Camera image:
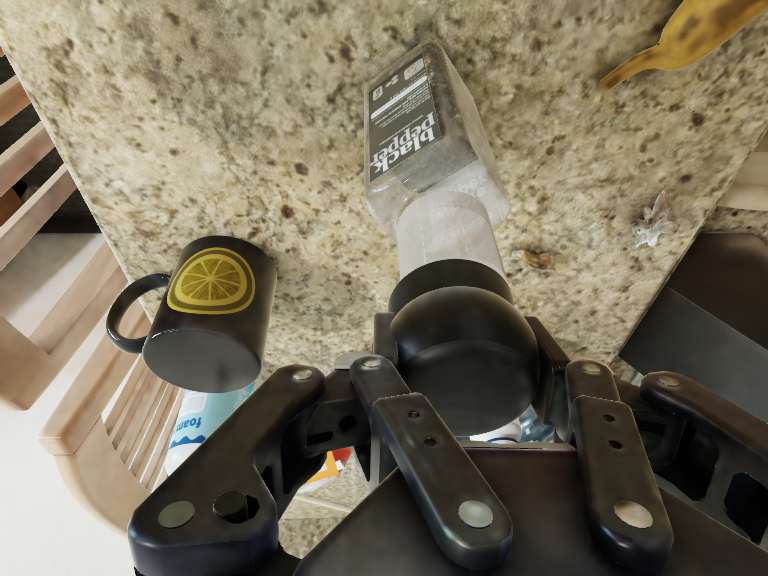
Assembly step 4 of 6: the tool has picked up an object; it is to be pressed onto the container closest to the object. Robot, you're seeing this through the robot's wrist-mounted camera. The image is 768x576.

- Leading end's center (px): [449, 309]
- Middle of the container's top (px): [454, 295]
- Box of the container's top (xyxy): [401, 257, 508, 328]
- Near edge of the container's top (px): [448, 257]
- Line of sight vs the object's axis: 42°
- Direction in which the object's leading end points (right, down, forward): [0.00, -0.62, 0.78]
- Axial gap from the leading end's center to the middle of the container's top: 6.1 mm
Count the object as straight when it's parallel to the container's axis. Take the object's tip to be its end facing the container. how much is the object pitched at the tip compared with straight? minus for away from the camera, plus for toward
-9°
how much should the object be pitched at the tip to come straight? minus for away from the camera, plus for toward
+9°
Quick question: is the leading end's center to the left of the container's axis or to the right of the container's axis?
Left
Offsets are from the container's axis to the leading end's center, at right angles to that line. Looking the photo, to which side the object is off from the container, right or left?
Left
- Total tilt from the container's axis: 9°
